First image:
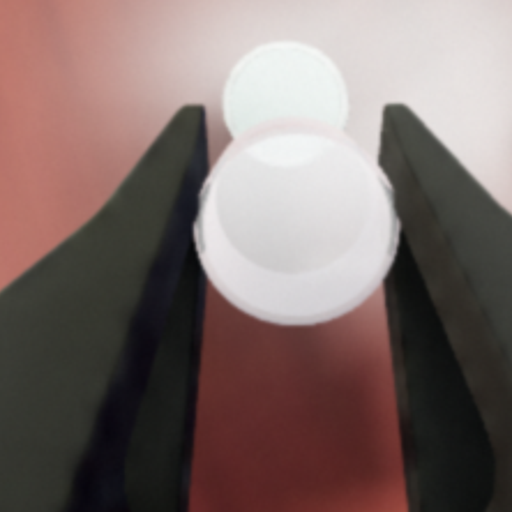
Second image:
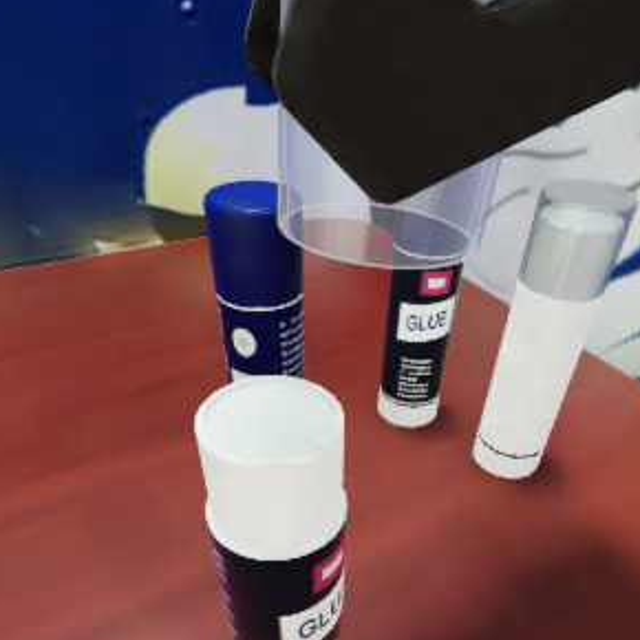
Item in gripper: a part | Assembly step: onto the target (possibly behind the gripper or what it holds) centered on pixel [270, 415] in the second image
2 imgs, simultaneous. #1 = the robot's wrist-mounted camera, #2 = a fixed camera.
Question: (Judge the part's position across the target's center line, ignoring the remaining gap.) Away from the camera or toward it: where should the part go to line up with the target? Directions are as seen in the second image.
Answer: Toward it
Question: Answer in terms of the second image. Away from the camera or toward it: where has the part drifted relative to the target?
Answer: Away from it
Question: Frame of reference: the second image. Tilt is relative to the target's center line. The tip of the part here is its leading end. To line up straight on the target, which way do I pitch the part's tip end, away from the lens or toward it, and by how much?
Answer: Away from the lens, 3°
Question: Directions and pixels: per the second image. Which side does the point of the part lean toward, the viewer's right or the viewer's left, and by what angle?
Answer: The viewer's left, 4°
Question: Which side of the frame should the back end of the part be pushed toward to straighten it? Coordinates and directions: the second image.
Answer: Left
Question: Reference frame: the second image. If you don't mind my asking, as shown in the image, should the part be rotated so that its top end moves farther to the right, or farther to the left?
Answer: Its top end should move 4° farther to the left.
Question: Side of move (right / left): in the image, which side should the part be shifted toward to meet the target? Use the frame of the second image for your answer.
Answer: Left
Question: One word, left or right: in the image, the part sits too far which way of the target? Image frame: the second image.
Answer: right
